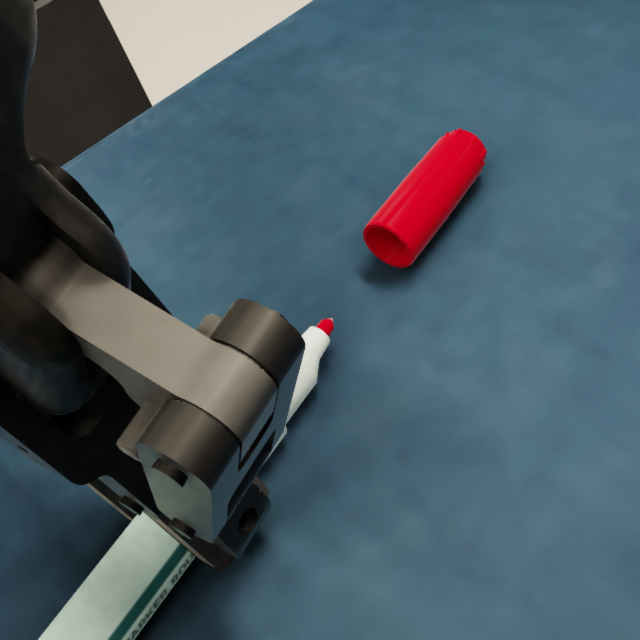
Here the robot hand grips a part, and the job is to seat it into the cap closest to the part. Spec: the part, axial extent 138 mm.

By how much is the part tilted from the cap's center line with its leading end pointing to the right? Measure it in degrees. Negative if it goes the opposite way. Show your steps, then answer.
Leading end at (332, 318)
50 mm back along its center line: (223, 460)
If it were straight, that would be at (219, 459)
The difference has a component of 3.6 px to the right
At about 4.03 px/mm, that's 3.6 / 4.03 = 0.9 mm
Its tail end leans asin(0.9 / 50) = 1° that way, so its leading end points to the left
=> -1
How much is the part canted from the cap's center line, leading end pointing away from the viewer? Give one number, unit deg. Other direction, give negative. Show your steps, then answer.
Leading end at (332, 318)
50 mm back along its center line: (223, 460)
If it were straight, that would be at (219, 459)
The difference has a component of 1.4 px toward the viewer
At about 1.04 px/mm, that's 1.4 / 1.04 = 1.3 mm
Its tail end leans asin(1.3 / 50) = 1° that way, so its leading end points away from the viewer
=> 1
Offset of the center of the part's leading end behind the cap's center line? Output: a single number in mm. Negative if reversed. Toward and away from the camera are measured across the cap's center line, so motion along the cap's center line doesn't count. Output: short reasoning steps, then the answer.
Leading end at (332, 318), cap at (387, 246)
Gap along the axis ≈ 27.3 mm
Pushed straight in, it lands at (386, 250)
Its miss has a component of 3.6 px away from the viewer
Scale that way ≈ 1.84 px/mm
Offset = 3.6 / 1.84 = 2.0 mm
=> 2.0
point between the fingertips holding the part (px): (190, 498)
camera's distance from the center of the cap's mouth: 26.1 cm
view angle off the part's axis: 63 degrees
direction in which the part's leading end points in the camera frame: [0.55, -0.71, 0.45]
